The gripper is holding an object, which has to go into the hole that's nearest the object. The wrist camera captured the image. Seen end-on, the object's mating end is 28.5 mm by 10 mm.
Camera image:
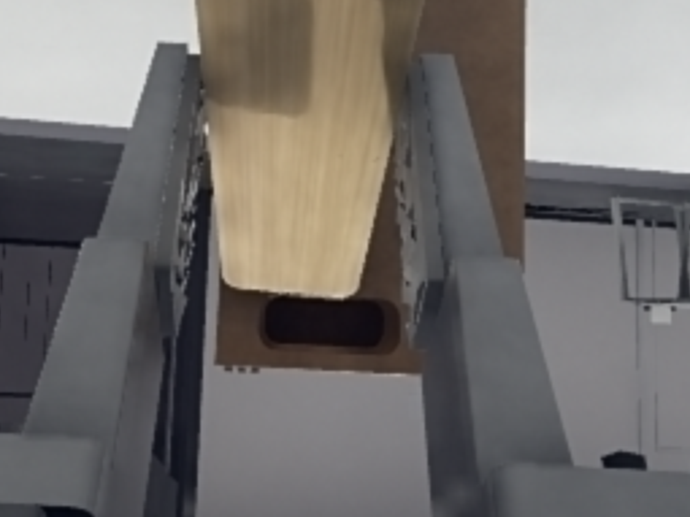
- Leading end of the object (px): [290, 273]
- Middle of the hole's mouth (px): [329, 324]
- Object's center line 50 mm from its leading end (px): [298, 150]
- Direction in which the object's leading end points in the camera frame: [0.01, 0.49, 0.87]
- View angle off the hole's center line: 2 degrees
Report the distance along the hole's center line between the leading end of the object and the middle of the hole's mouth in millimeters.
Hard to tell from nearly end-on: roughly 0 to 17 mm. A side view would help.
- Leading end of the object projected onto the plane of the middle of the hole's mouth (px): [290, 274]
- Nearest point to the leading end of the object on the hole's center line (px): [330, 325]
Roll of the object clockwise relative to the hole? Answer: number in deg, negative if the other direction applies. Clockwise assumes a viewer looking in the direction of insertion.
+2
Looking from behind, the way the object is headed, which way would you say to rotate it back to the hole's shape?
Counterclockwise.
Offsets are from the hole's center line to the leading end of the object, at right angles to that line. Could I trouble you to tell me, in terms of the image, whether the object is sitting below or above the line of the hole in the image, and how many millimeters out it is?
Above, 11 mm
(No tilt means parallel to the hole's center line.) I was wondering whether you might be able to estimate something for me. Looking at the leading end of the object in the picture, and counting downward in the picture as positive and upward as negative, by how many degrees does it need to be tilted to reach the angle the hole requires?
-21°
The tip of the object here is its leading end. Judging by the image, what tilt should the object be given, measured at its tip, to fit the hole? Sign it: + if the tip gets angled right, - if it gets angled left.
2°
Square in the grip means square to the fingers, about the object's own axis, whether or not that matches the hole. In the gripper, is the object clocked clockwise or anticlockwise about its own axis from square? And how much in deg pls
Clockwise, 2 degrees
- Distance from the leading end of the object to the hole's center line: 14 mm
